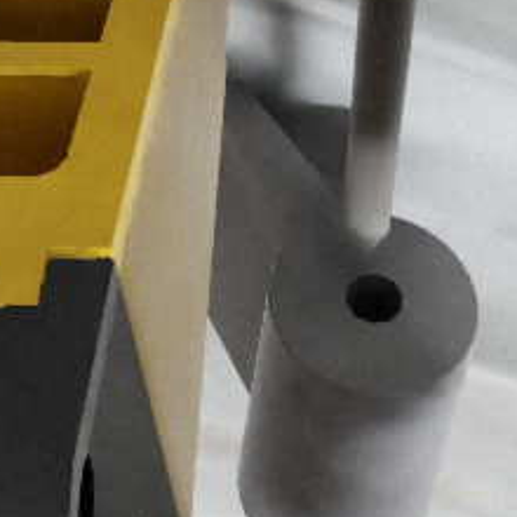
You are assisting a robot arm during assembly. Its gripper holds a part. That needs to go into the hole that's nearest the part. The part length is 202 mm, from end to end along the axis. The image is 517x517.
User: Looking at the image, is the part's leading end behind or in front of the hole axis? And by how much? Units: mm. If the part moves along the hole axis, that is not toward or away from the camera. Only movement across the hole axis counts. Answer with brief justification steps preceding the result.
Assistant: Leading end at (364, 241), hole at (374, 298)
Gap along the axis ≈ 2.9 mm
Pushed straight in, it lands at (361, 254)
Its miss has a component of 39.1 px away from the viewer
Scale that way ≈ 6.3 px/mm
Offset = 39.1 / 6.3 = 6.2 mm
Answer: behind, 6.2 mm
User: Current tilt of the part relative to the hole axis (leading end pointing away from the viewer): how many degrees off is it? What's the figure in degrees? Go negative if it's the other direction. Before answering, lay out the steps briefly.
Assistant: If it were straight, the part would be seen about 38° from end-on
It's seen about 23° from end-on
Its back end leans 38 - 23 = 15° toward the viewer, so its leading end points away from the viewer
Answer: 15
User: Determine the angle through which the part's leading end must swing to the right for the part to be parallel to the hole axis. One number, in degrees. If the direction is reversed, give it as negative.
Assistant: -2
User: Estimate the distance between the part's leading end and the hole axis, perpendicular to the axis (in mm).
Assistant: 6.9 mm
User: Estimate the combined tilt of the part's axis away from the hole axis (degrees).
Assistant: 16°
